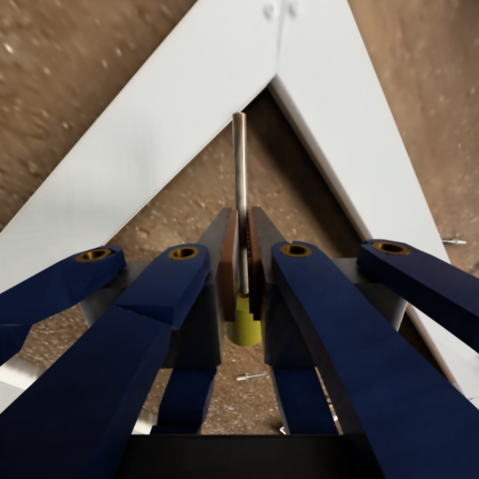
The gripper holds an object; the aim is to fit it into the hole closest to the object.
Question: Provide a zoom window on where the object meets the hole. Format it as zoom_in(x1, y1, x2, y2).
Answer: zoom_in(200, 220, 300, 320)
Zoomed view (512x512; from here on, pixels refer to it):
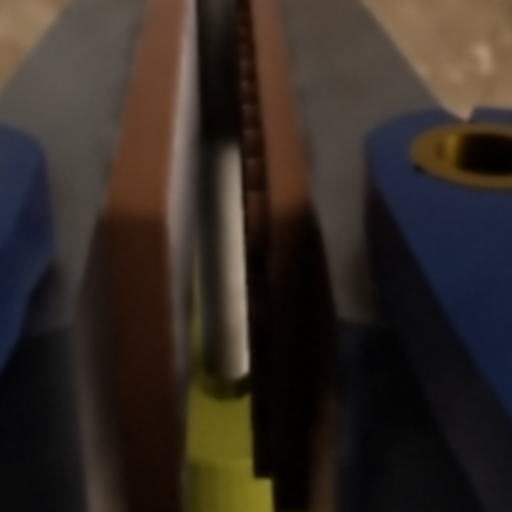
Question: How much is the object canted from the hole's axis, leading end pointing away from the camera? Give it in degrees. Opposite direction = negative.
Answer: -5
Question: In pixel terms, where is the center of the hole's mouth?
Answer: (226, 379)
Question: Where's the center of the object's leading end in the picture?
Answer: (226, 367)
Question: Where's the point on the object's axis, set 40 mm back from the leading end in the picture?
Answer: (216, 24)
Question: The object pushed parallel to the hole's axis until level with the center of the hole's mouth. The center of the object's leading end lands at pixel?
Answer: (226, 380)
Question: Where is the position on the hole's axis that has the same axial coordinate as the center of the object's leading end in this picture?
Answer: (226, 366)
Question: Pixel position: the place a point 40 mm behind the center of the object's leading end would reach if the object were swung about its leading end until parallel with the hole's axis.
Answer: (214, 35)
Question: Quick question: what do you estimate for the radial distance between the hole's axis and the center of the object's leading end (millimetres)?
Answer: 0.1 mm
